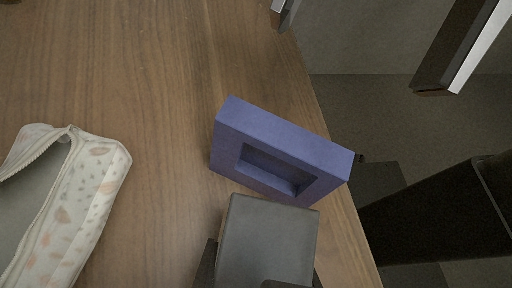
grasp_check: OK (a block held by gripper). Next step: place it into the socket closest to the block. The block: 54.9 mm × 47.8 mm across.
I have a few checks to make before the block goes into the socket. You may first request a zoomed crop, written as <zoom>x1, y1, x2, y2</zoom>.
<zoom>150, 48, 390, 288</zoom>
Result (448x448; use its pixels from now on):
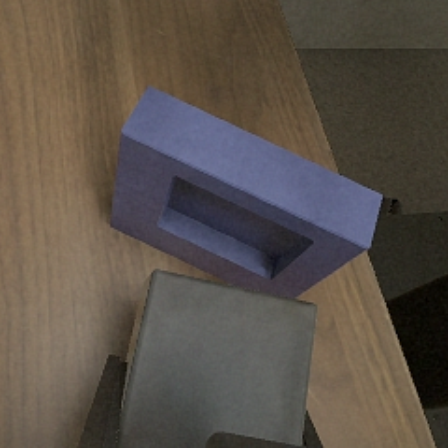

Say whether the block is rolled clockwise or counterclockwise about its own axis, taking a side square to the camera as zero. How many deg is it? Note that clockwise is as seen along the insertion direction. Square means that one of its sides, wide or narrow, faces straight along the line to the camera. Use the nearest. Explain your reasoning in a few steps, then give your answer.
Across its leading end, its midline runs from (148, 274) to (294, 305)
Square to the camera, that would run from (148, 275) to (298, 304)
So it's rolled about 11° clockwise
Answer: Clockwise, 11°

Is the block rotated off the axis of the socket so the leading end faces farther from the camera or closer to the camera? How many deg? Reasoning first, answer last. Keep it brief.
If it were straight, the block would be seen about 70° from end-on
It's seen about 85° from end-on
Its rear end leans 85 - 70 = 15° farther from the camera, so its leading end points closer to the camera
Answer: Closer, 15°

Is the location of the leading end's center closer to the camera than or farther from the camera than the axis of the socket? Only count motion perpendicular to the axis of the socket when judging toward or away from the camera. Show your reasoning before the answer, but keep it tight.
Leading end at (222, 290), socket at (227, 233)
Gap along the axis ≈ 24.5 mm
Pushed straight in, it lands at (244, 233)
Its miss has a component of 6.3 px closer to the camera
Scale that way ≈ 1.12 px/mm
Offset = 6.3 / 1.12 = 5.6 mm
Answer: Closer
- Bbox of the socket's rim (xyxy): [156, 174, 315, 280]
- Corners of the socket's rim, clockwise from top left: (173, 174), (315, 241), (271, 280), (156, 226)
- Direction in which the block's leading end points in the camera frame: [0.19, -0.94, 0.29]
